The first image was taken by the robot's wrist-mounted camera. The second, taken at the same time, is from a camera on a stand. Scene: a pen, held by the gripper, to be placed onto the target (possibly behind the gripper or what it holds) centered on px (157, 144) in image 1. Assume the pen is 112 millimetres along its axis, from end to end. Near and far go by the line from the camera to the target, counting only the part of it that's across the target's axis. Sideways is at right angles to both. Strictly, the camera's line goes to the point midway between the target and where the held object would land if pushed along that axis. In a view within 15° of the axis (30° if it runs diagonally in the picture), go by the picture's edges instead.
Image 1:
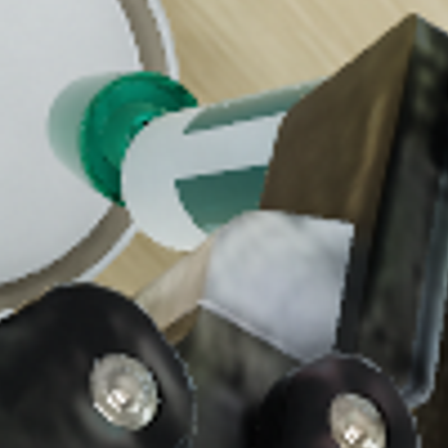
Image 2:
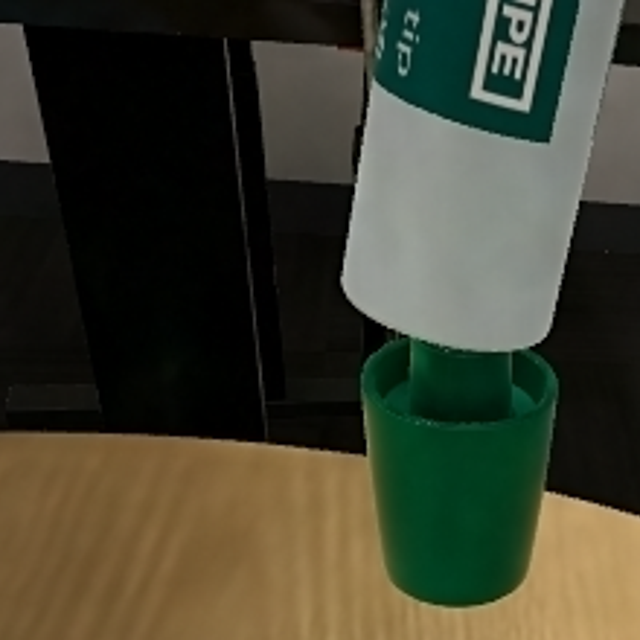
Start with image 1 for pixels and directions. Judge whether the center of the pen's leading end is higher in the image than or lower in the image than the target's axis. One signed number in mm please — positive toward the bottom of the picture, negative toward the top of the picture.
3.5
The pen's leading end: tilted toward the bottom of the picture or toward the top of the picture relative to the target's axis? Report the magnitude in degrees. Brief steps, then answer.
Leading end at x=185, y=181
20 mm back along its center line: x=249, y=170
If it were straight, that would be at x=242, y=200
The difference has a component of 30.9 px toward the top of the picture
At about 8.32 px/mm, that's 30.9 / 8.32 = 3.7 mm
Its tail end leans asin(3.7 / 20) = 11° that way, so its leading end points toward the bottom of the picture
Answer: down, 11 deg
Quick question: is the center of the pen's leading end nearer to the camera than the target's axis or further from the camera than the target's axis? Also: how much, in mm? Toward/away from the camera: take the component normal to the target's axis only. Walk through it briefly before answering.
Image 1: leading end at x=185, y=181, target at x=157, y=144
Image 2: leading end at x=447, y=308, target at x=462, y=329
Let g be the gap along the axis, d the offset away from image 1's camera, and s the offset downward in image 1
s ≈ 3.5 mm
In image 1 it looks 4.8 mm out along the axis: 0.34 g + 0.94 d - 0.02 s = 4.8
In image 2 it looks 1.8 mm out along the axis: 0.88 g - 0.41 d - 0.23 s = 1.8
Solving: g = 4.6 mm, d = 3.5 mm
Answer: further, 3.5 mm
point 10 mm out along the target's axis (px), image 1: x=183, y=152
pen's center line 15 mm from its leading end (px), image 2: x=479, y=139
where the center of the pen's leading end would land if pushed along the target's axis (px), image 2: x=446, y=353
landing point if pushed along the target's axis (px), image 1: x=173, y=177
